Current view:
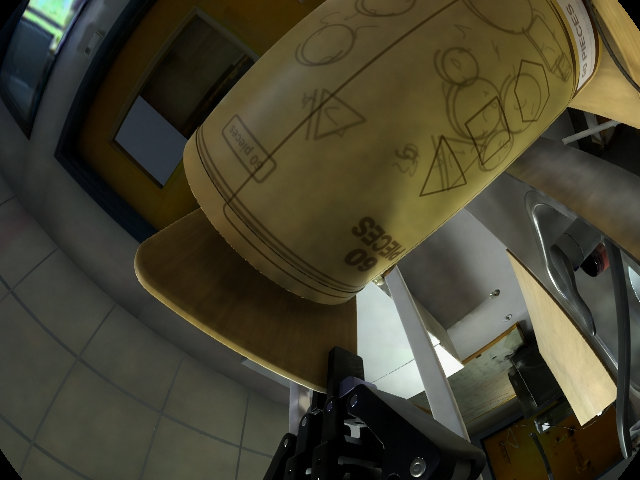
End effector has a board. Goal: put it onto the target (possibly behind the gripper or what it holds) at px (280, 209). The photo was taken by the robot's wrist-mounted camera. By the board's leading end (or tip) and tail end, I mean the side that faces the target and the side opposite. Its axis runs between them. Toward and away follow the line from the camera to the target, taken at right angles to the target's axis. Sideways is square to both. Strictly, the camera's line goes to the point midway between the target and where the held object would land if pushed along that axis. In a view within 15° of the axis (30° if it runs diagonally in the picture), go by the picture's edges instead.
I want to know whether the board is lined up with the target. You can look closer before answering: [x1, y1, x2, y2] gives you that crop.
[30, 40, 410, 420]
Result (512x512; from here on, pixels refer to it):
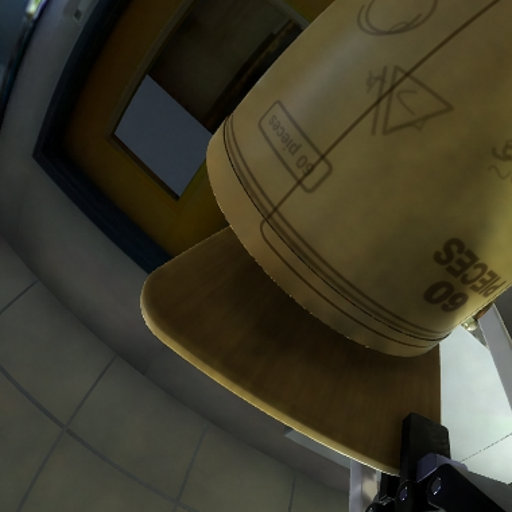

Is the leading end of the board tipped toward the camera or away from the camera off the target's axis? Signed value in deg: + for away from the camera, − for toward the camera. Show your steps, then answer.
Leading end at (345, 273)
10 mm back along its center line: (338, 285)
If it were straight, that would be at (335, 283)
The difference has a component of 0.2 px away from the camera
At about 0.69 px/mm, that's 0.2 / 0.69 = 0.3 mm
Its tail end leans asin(0.3 / 10) = 2° that way, so its leading end points toward the camera
=> -2

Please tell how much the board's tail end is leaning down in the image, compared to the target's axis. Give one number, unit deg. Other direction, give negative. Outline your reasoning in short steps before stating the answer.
Leading end at (345, 273)
10 mm back along its center line: (338, 285)
If it were straight, that would be at (335, 283)
The difference has a component of 3.5 px down in the image
At about 1.51 px/mm, that's 3.5 / 1.51 = 2.3 mm
Its tail end leans asin(2.3 / 10) = 13° that way, so its leading end points up in the image
=> 13

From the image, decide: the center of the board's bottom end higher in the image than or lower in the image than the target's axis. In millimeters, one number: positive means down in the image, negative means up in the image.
24.4

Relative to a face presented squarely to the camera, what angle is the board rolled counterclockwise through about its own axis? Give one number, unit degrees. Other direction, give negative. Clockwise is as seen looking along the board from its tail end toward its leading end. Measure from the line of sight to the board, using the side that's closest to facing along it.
-2

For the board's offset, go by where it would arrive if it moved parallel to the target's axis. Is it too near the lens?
No

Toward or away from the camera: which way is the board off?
Away from the camera
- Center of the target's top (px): (337, 227)
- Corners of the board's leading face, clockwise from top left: (118, 290), (306, 184), (436, 266), (445, 482)
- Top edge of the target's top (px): (242, 126)
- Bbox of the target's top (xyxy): [205, 126, 436, 356]
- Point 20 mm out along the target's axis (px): (316, 249)
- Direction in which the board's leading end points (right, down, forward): [0.54, -0.76, -0.37]
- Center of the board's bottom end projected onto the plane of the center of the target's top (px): (368, 253)
